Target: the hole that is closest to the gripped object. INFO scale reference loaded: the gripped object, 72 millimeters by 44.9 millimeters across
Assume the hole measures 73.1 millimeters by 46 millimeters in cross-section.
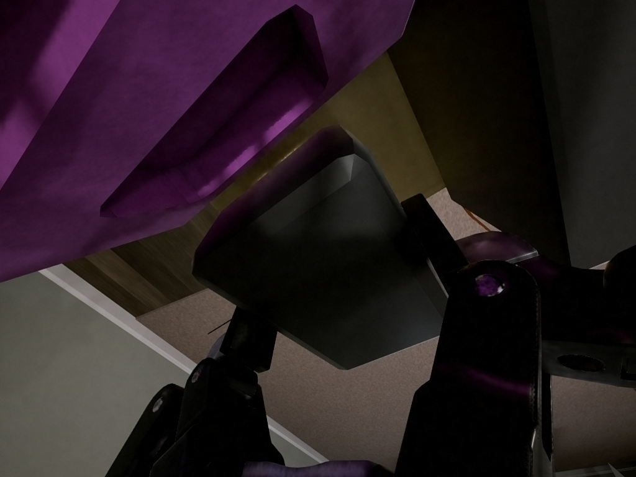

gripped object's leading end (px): (261, 186)
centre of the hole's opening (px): (228, 144)
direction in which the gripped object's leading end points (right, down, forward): [-0.59, -0.64, -0.49]
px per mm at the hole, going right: 3.2
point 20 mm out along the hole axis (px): (267, 197)
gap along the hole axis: 14.8 mm
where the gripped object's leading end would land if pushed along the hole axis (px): (235, 150)
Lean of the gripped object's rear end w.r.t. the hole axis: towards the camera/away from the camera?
away
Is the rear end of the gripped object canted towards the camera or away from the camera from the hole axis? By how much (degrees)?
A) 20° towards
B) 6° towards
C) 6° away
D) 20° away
D
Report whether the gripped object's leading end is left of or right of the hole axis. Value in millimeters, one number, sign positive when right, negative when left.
+0.6
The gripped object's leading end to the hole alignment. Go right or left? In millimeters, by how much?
0.6 mm left
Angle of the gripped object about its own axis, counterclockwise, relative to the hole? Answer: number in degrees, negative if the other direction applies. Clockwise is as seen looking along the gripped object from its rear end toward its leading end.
+1
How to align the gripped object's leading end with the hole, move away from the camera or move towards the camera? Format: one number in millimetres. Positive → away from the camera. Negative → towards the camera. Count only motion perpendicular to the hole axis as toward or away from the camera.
-7.3
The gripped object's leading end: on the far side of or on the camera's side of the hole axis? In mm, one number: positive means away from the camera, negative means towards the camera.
+7.3
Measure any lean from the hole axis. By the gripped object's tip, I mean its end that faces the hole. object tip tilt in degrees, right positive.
-8
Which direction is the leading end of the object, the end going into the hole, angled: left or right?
left
